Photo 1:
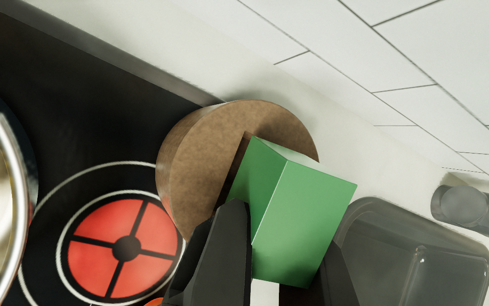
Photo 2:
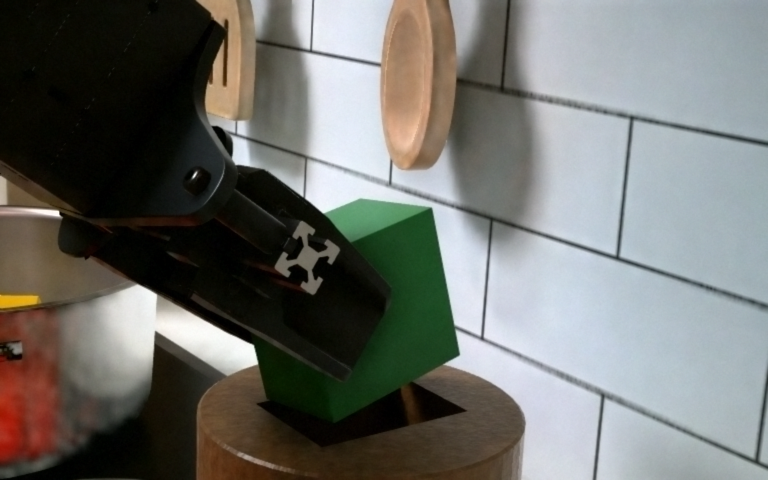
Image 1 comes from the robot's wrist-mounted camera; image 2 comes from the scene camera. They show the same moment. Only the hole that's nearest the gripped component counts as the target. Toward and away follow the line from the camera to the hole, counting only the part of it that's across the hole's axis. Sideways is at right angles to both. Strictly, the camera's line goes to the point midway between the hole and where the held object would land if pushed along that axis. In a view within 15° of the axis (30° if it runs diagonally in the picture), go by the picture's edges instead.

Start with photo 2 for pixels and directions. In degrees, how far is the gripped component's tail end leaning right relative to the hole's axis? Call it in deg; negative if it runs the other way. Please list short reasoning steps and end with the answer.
Leading end at (363,377)
10 mm back along its center line: (355,337)
If it were straight, that would be at (365,336)
The difference has a component of 10.1 px left
At about 4.34 px/mm, that's 10.1 / 4.34 = 2.3 mm
Its tail end leans asin(2.3 / 10) = 13° that way, so its leading end points right
=> -13
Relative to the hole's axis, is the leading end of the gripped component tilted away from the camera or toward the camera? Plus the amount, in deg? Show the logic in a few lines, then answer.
Leading end at (363,377)
10 mm back along its center line: (355,337)
If it were straight, that would be at (365,336)
The difference has a component of 0.6 px toward the camera
At about 1.42 px/mm, that's 0.6 / 1.42 = 0.4 mm
Its tail end leans asin(0.4 / 10) = 2° that way, so its leading end points away from the camera
=> 2 degrees away
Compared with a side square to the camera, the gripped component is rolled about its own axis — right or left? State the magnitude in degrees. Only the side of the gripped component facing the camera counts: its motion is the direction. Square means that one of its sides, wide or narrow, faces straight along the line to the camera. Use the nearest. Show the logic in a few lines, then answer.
Across its leading end, its midline runs from (298,411) to (424,345)
Square to the camera, that would run from (283,395) to (444,359)
So it's rolled about 35° right
=> 35 degrees right
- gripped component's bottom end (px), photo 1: (262,186)
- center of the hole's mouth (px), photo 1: (254,184)
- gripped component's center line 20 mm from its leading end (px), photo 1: (279,206)
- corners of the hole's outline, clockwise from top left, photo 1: (245,130), (294,153), (263,234), (209,218)
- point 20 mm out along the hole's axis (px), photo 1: (277,193)
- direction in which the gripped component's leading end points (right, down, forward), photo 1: [-0.25, -0.25, 0.94]
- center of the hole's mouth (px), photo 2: (362,407)
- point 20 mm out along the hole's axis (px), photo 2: (365,326)
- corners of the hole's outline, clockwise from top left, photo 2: (255,403), (396,373), (468,411), (321,447)
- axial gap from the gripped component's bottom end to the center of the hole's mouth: 7.4 mm
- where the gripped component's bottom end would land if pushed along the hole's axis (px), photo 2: (362,406)
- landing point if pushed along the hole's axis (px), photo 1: (254,183)
